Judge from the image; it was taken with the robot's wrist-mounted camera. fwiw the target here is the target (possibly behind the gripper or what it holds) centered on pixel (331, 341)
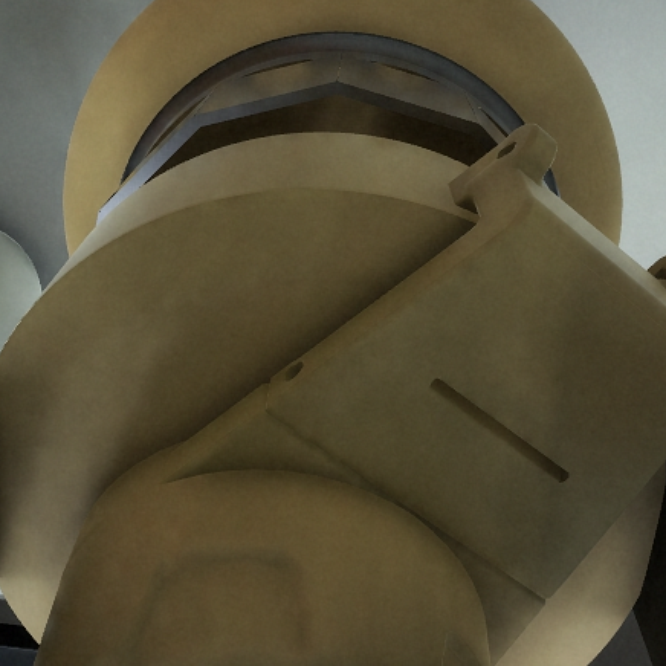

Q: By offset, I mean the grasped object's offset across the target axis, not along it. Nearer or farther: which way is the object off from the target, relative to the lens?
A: Farther
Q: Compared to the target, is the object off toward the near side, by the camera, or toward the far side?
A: Toward the far side, 7.1 mm.
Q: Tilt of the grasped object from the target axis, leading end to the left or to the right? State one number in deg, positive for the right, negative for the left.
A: 0
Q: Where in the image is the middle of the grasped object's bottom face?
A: [322, 414]
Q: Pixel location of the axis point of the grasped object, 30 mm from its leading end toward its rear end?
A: [308, 593]
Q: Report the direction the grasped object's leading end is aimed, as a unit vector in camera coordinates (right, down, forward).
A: [0.04, -0.39, 0.92]
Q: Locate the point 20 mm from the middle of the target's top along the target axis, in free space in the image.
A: [324, 430]
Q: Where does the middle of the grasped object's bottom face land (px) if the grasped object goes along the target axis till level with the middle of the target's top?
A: [324, 391]
